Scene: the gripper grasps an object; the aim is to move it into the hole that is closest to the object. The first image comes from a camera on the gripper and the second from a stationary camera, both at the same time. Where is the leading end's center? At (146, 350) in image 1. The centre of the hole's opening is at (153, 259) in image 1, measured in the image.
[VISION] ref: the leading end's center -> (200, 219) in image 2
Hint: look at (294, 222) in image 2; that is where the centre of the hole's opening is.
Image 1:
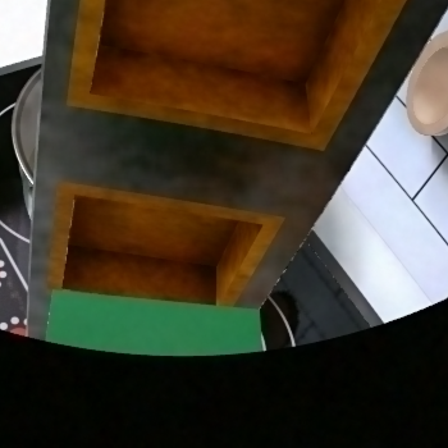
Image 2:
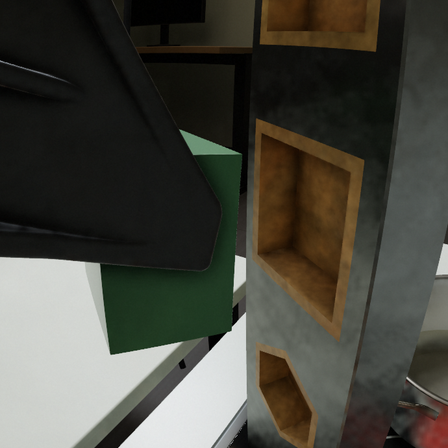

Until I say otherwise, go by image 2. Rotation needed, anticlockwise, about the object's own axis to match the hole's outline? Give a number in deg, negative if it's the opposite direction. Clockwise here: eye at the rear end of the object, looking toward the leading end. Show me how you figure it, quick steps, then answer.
Across its leading end, its midline runs from (199, 291) to (204, 139)
Matched to the hole, that would run from (197, 288) to (206, 140)
So it's rolled about 4° anticlockwise
=> -4
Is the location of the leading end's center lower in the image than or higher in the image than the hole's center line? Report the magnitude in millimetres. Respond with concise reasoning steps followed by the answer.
Leading end at (200, 219), hole at (294, 222)
Gap along the axis ≈ 25.2 mm
Pushed straight in, it lands at (293, 203)
Its miss has a component of 18.3 px toward the top of the picture
Scale that way ≈ 3.87 px/mm
Offset = 18.3 / 3.87 = 4.7 mm
=> 4.7 mm higher
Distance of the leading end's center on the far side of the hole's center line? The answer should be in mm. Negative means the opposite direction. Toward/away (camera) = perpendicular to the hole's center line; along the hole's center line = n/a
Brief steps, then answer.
Image 2: leading end at (200, 219), hole at (294, 222)
Image 1: leading end at (146, 350), hole at (153, 259)
Let g be the gap along the axis, d the offset away from image 2's camera, and s the offset downward in image 2
s ≈ -4.7 mm
In image 2 it looks 21.0 mm out along the axis: 0.86 g + 0.51 d + 0.01 s = 21.0
In image 1 it looks -0.2 mm across the axis (right is positive): -0.95 d + 0.32 s = -0.2
Solving: g = 25.3 mm, d = -1.4 mm
=> -1.4
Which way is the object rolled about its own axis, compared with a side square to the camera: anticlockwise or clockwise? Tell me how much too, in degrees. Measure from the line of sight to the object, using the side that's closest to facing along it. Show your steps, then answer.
Across its leading end, its midline runs from (199, 291) to (204, 139)
Square to the camera, that would run from (208, 299) to (194, 139)
So it's rolled about 20° clockwise
=> 20° clockwise
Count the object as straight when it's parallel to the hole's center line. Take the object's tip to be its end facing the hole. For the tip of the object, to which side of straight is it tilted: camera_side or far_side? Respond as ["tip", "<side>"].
["tip", "far_side"]
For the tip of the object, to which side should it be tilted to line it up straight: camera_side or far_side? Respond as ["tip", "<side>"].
["tip", "camera_side"]
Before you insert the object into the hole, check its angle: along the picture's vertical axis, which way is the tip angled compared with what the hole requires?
Down
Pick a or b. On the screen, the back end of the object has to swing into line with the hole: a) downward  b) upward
a
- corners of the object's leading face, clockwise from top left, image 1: (52, 289), (259, 309), (219, 397), (53, 383)
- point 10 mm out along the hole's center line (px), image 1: (151, 297)
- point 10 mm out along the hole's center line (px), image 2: (260, 228)
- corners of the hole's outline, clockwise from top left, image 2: (261, 132), (350, 172), (331, 323), (257, 254)
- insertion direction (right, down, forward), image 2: [0.84, -0.16, 0.52]
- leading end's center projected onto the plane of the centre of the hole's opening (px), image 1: (153, 247)
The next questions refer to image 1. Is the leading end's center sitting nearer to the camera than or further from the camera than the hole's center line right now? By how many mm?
4.9 mm nearer
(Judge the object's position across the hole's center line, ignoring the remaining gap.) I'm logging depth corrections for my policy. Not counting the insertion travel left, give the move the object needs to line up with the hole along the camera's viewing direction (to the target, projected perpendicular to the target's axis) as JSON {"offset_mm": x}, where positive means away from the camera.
{"offset_mm": 4.9}
